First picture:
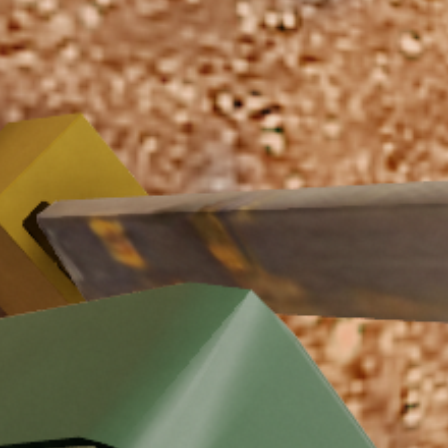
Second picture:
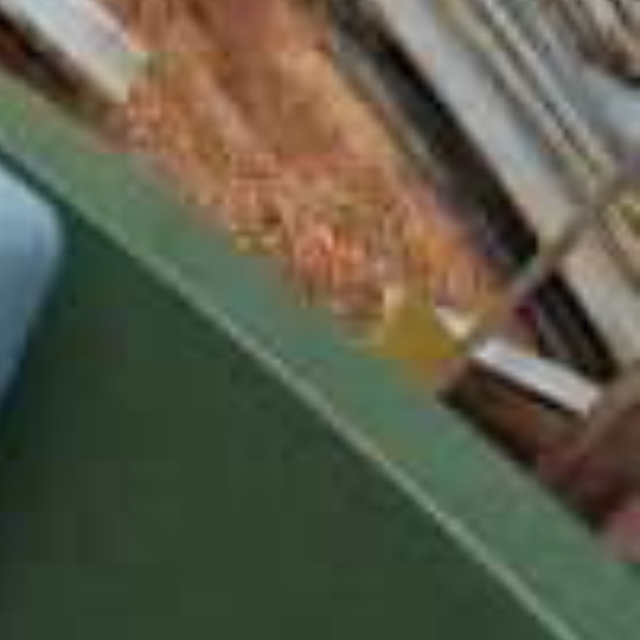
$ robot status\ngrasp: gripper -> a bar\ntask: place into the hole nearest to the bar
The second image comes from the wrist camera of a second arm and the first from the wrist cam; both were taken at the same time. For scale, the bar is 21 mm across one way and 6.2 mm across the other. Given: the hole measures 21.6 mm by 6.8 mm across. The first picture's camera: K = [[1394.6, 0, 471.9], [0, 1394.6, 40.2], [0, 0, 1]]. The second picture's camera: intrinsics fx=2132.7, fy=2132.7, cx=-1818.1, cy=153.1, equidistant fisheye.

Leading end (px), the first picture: (74, 253)
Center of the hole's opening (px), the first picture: (67, 251)
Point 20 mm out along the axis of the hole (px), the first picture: (123, 250)
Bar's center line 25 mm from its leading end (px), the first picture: (144, 253)
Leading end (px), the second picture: (434, 381)
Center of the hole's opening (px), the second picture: (430, 386)
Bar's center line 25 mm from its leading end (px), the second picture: (489, 324)
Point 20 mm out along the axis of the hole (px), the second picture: (473, 339)
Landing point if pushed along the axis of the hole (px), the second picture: (430, 385)
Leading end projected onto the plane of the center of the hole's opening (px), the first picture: (69, 253)
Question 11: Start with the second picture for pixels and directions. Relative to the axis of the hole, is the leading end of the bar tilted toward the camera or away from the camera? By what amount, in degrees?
Away, 1°
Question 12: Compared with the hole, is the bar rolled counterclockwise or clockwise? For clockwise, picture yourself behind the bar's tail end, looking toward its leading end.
Clockwise
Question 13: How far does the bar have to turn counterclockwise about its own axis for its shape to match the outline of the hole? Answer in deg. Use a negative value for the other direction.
10
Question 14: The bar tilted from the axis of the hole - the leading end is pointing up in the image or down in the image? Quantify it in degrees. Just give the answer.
Up, 1°
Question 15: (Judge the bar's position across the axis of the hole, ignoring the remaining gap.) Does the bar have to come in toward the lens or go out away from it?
in
